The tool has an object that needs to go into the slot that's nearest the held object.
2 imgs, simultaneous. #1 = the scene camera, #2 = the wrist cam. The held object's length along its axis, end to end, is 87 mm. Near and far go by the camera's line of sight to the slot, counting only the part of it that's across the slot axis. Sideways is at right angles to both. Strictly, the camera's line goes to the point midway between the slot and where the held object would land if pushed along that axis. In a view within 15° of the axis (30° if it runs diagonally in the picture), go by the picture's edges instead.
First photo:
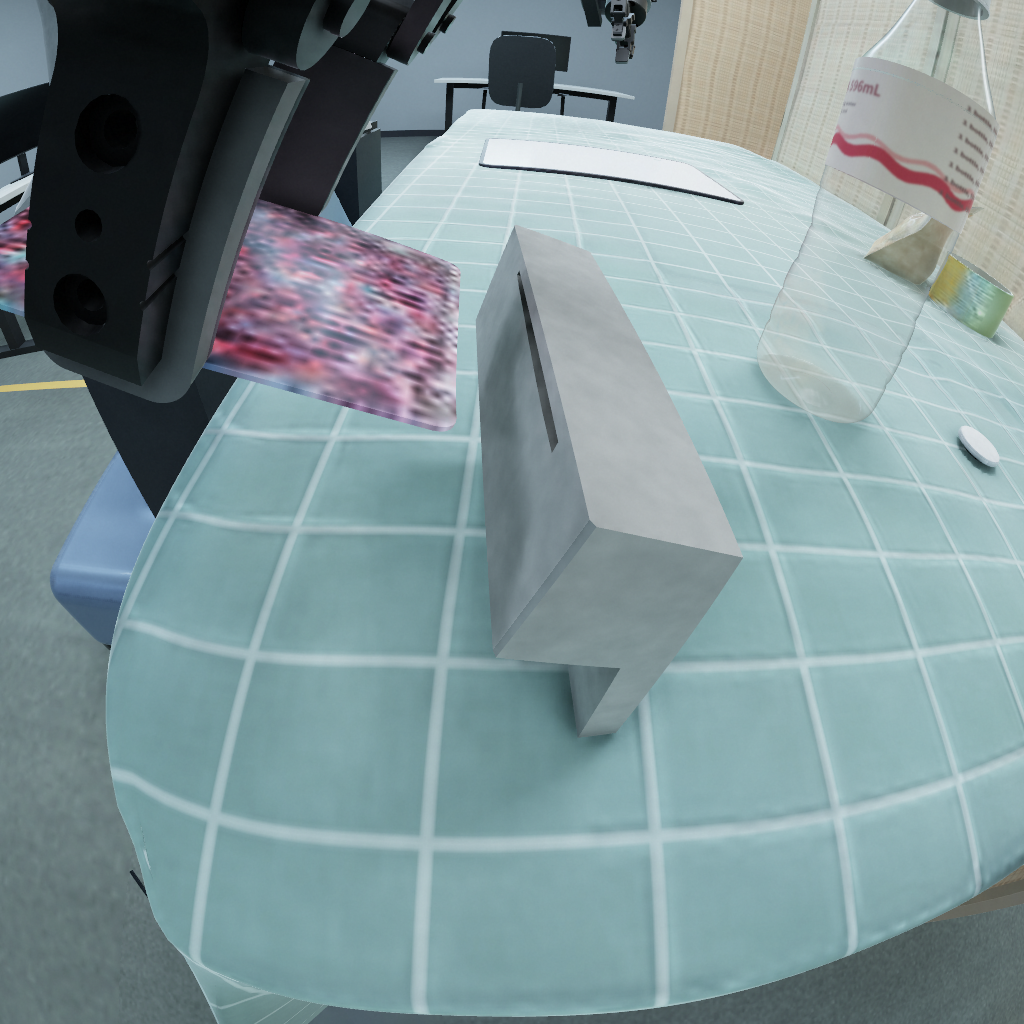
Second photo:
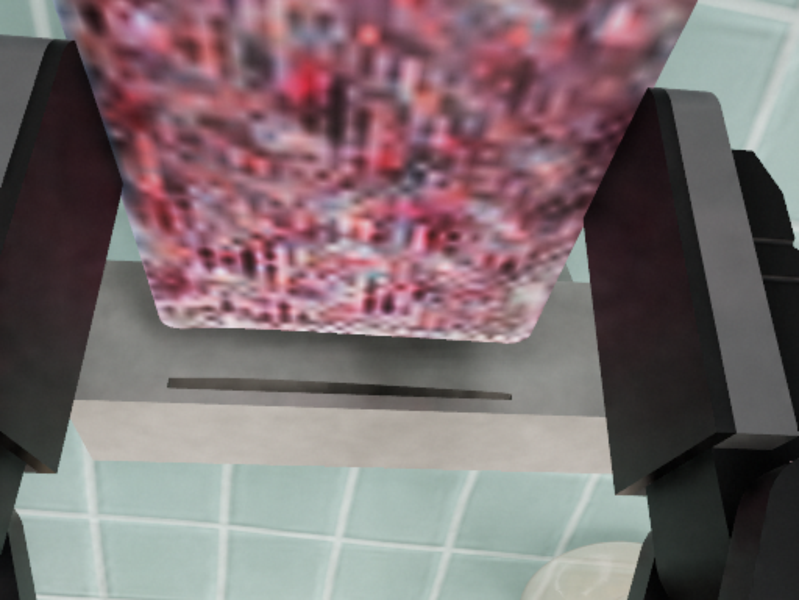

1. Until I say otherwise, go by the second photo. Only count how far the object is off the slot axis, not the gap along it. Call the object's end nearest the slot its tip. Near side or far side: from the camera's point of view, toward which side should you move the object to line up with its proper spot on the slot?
Near side

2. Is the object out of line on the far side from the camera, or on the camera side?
On the far side from the camera, 3 mm.

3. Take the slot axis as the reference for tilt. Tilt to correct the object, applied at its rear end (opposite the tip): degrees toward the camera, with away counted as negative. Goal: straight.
-5°

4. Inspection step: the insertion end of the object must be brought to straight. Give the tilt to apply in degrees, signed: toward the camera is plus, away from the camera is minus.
5°
